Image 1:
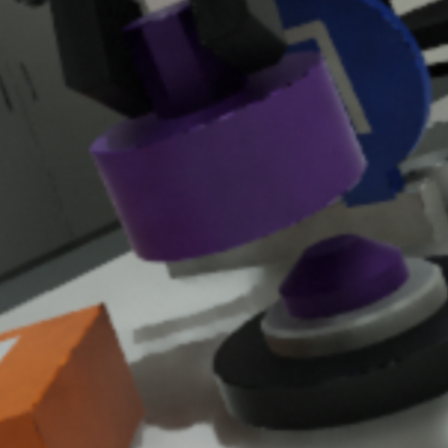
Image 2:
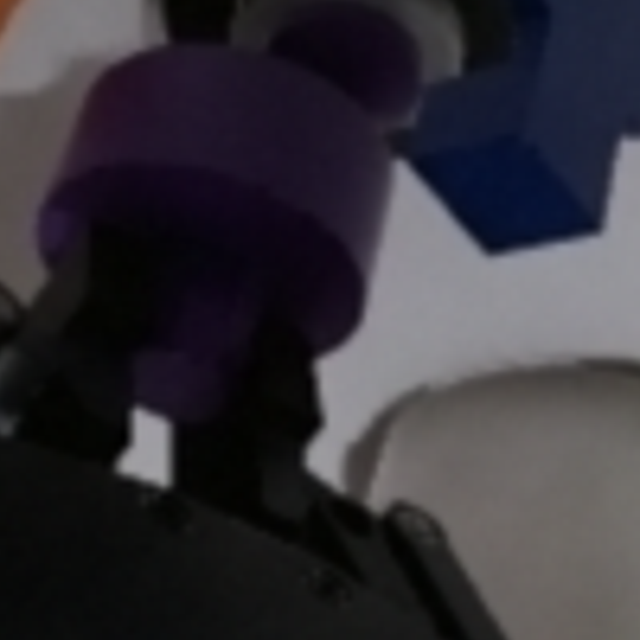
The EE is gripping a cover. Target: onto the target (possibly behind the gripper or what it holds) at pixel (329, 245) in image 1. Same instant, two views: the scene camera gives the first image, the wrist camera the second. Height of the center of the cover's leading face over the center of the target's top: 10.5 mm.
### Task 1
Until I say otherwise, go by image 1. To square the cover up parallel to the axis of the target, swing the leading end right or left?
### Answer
left
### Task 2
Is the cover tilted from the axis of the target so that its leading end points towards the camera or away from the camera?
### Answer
away
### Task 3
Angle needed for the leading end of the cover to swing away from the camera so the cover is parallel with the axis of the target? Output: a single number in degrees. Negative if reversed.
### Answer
-3.0
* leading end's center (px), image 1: [248, 206]
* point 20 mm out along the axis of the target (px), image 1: [285, 125]
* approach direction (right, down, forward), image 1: [0.36, 0.93, 0.05]
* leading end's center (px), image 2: [235, 155]
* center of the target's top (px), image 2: [334, 103]
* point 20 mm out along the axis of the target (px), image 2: [308, 228]
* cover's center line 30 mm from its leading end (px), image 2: [170, 363]
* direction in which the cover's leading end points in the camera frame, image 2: [0.22, -0.64, 0.73]
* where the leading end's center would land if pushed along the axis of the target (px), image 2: [251, 91]
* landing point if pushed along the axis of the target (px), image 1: [272, 269]
